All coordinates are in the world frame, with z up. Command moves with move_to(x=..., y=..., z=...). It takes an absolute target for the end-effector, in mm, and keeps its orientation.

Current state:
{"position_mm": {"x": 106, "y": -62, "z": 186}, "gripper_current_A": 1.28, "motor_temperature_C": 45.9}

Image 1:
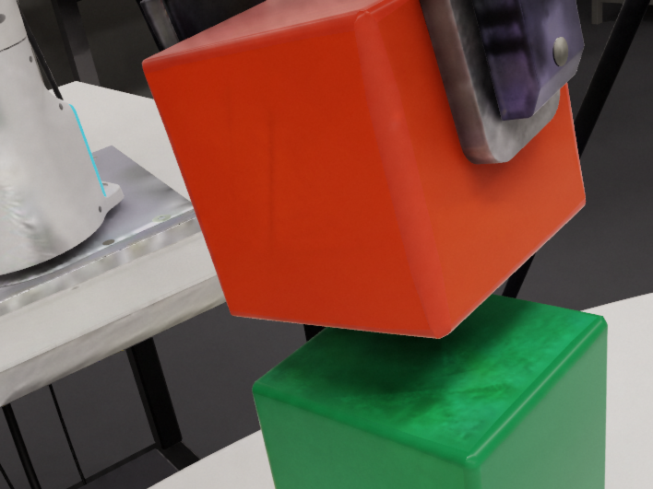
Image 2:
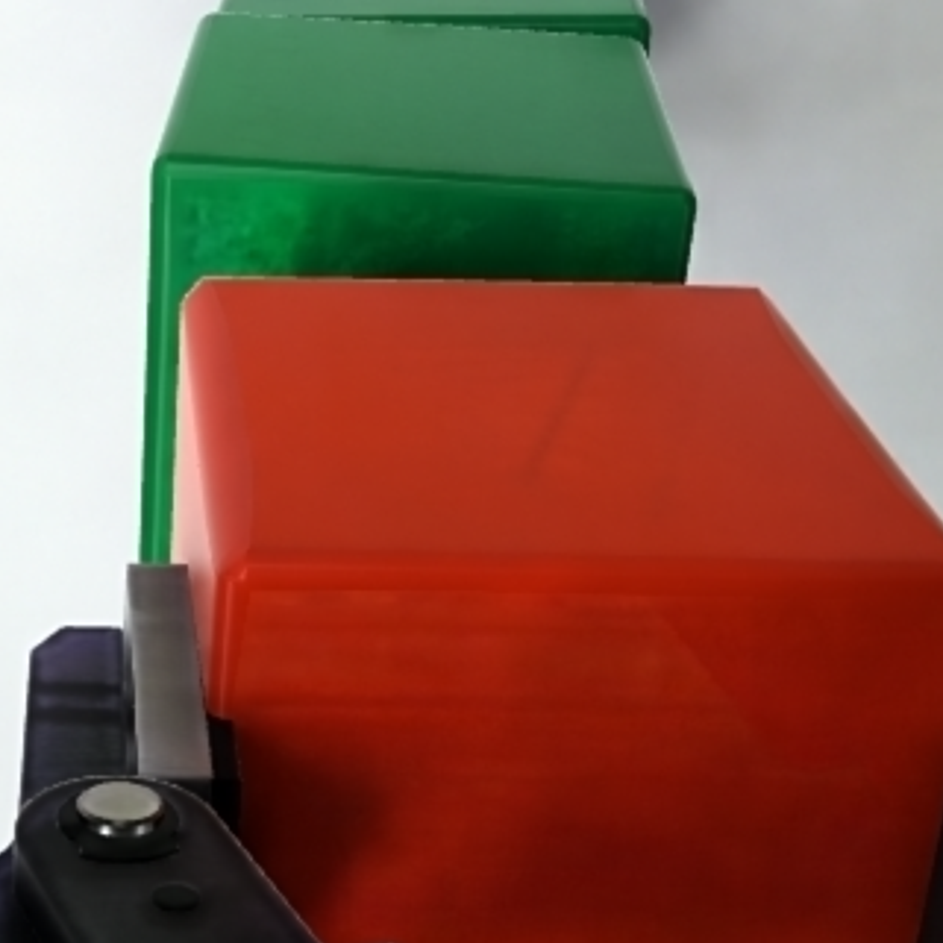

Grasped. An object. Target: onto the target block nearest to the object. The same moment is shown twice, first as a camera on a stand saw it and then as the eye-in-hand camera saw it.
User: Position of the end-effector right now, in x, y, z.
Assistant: {"x": 106, "y": -62, "z": 186}

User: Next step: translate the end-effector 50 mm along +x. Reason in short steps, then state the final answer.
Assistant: Now at {"x": 106, "y": -62, "z": 186}
Move by {"x": 50, "y": 0, "z": 0}
x: 106 + 50 = 156
y: -62 + 0 = -62
z: 186 + 0 = 186
Final answer: move_to(x=156, y=-62, z=186)
